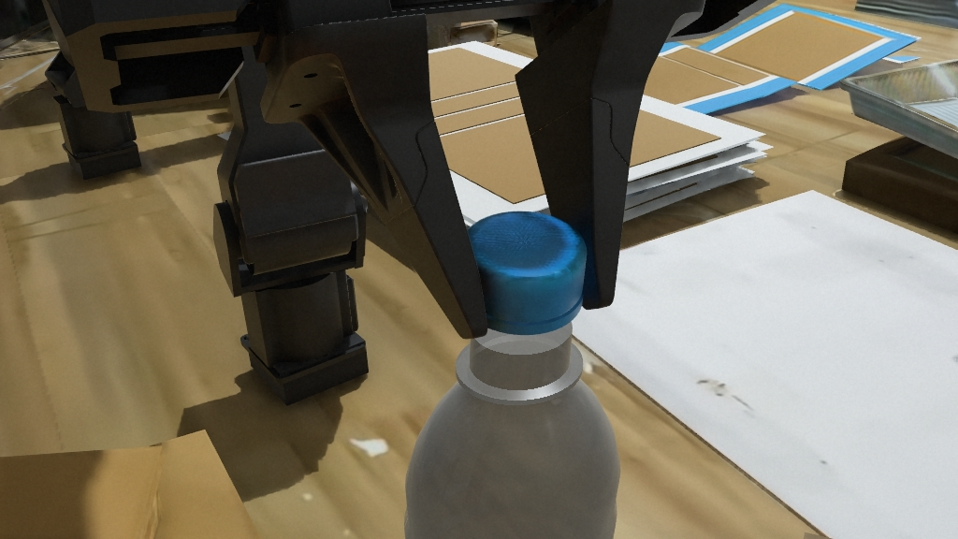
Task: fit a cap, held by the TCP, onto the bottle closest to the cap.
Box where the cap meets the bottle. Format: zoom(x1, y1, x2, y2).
zoom(430, 200, 610, 380)
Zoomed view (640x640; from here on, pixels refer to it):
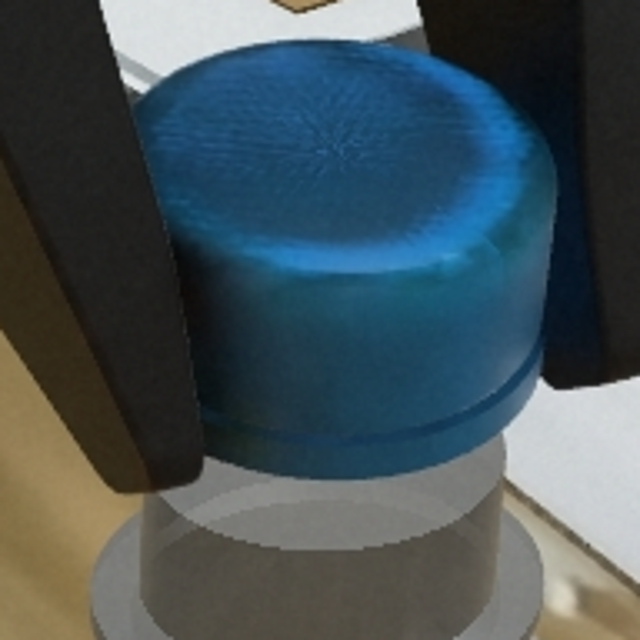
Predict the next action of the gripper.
Swing the cap's upper end 4° left and 8° to the far side, pivoting on its leading end. Move the cap 2.4 mm to the near side. Then guide it straight on.
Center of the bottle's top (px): x=324, y=449
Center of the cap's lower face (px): x=318, y=336
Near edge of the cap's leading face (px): x=317, y=481
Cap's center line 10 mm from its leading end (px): x=326, y=223
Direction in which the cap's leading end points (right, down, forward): [-0.03, 0.81, 0.59]
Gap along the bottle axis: 8.0 mm
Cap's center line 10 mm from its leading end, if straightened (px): x=317, y=212
